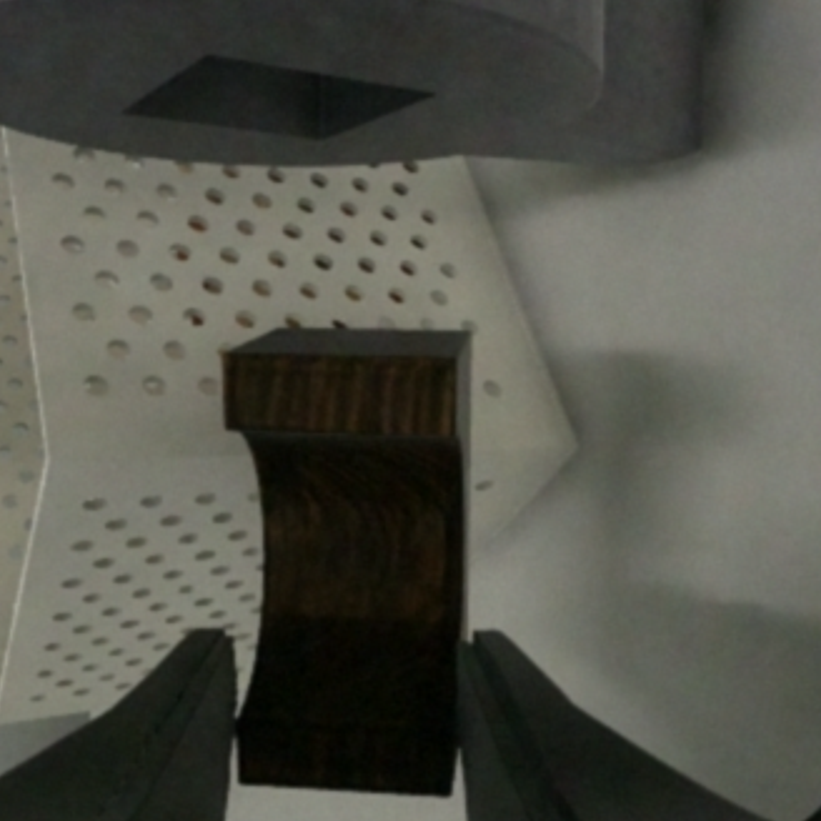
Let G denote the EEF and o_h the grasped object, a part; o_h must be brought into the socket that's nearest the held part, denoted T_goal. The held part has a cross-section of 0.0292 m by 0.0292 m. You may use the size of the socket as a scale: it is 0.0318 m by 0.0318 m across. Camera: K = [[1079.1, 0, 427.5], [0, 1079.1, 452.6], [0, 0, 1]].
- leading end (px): (357, 340)
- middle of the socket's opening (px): (273, 103)
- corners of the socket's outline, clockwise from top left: (118, 113), (206, 54), (438, 93), (323, 140)
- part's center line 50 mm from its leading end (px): (360, 684)
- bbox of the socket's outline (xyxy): [118, 54, 438, 140]
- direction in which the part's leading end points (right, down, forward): [0.01, -0.97, -0.23]
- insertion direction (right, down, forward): [-0.01, -1.00, -0.07]
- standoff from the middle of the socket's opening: 31.6 mm
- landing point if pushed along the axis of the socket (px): (354, 100)
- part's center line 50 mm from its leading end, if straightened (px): (361, 705)

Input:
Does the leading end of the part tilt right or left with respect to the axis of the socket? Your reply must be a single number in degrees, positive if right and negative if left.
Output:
-0.3

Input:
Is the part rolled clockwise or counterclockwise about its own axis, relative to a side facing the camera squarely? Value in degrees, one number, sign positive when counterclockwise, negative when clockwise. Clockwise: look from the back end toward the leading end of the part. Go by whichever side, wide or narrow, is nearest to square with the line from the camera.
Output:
9.7

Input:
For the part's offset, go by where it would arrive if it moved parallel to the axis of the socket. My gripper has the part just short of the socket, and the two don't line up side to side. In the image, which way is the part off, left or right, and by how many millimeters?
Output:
Right, 10.7 mm

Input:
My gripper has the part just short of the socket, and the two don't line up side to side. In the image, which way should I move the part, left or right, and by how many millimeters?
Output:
Left, 10.7 mm

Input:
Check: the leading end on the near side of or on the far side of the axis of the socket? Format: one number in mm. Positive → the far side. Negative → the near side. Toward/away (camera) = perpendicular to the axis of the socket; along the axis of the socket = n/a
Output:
-2.5

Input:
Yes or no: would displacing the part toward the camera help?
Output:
No

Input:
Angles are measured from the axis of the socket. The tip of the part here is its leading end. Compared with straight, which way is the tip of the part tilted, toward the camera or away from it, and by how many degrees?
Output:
Toward the camera, 9.3°

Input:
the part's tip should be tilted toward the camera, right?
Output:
no

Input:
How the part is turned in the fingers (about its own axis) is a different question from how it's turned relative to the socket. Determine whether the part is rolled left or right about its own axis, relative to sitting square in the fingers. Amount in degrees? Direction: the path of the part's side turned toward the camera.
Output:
left, 8.9°
